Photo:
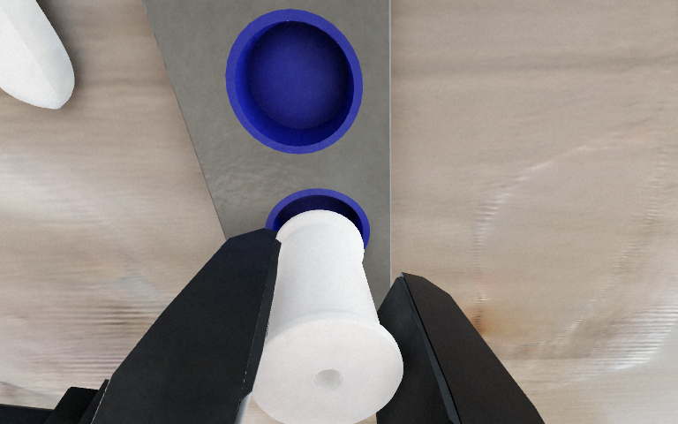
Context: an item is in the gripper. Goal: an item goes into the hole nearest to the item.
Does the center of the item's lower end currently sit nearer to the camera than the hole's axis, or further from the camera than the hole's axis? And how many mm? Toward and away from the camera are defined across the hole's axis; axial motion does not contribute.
4.0 mm further

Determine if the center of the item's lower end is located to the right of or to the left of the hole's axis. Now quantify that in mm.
0.3 mm right

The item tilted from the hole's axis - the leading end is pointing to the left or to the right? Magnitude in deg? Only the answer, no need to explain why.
2.3° left

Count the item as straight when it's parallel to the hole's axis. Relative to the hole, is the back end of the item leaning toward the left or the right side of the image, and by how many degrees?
Toward the right side, 2.3 degrees

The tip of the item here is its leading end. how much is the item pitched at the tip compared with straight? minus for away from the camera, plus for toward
-8.0°

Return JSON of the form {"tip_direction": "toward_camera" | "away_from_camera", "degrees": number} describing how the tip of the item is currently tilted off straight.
{"tip_direction": "away_from_camera", "degrees": 8.0}
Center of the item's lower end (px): (318, 250)
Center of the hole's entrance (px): (317, 235)
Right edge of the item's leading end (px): (362, 249)
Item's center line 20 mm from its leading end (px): (321, 287)
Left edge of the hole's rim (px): (272, 234)
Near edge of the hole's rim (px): (318, 195)
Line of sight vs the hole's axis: 35.7°
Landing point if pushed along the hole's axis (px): (318, 244)
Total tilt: 8.3°
